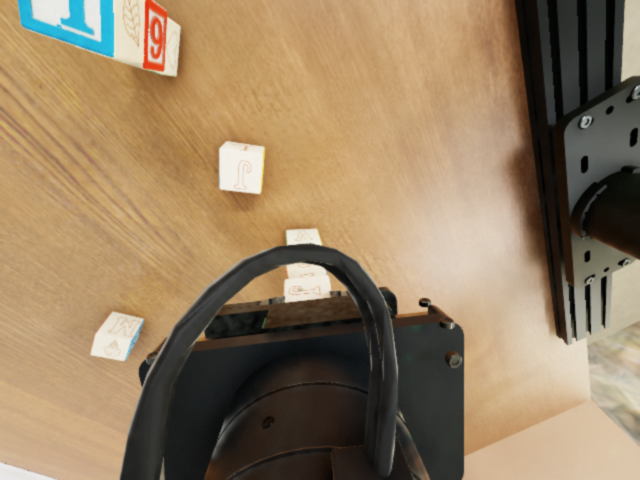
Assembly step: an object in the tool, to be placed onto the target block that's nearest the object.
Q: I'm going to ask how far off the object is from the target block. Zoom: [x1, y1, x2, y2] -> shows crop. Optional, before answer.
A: [240, 230, 340, 330]
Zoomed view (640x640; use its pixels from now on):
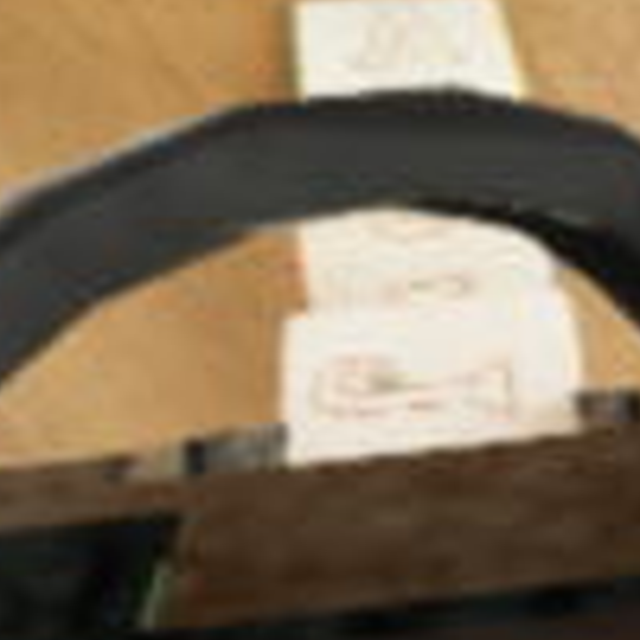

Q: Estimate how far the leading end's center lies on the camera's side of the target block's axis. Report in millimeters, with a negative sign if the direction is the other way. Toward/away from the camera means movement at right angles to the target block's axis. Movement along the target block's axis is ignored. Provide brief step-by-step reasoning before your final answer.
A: Leading end at (438, 404), target block at (439, 342)
Gap along the axis ≈ 19.0 mm
Pushed straight on, it lands at (421, 301)
Its miss has a component of 43.4 px closer to the camera
Scale that way ≈ 6.63 px/mm
Offset = 43.4 / 6.63 = 6.5 mm
Answer: 6.5

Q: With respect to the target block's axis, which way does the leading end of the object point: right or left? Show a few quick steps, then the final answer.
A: Leading end at (438, 404)
10 mm back along its center line: (442, 467)
If it were straight, that would be at (448, 466)
The difference has a component of 5.9 px left
At about 9.53 px/mm, that's 5.9 / 9.53 = 0.6 mm
Its back end leans asin(0.6 / 10) = 3° that way, so its leading end points right
Answer: Right

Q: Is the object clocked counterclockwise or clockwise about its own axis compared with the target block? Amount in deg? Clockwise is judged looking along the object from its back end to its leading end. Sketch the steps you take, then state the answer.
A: Across its leading end, its midline runs from (301, 418) to (573, 390)
Matched to the target block, that would run from (302, 424) to (573, 384)
So it's rolled about 3° clockwise
Answer: Clockwise, 3°

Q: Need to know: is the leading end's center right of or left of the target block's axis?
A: Left
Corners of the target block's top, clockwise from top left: (294, 266), (548, 219), (574, 413), (338, 458)
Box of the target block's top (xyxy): [294, 219, 574, 458]
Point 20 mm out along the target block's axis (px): (458, 453)
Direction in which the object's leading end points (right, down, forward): [-0.08, -0.49, 0.87]
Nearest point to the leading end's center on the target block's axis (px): (457, 447)
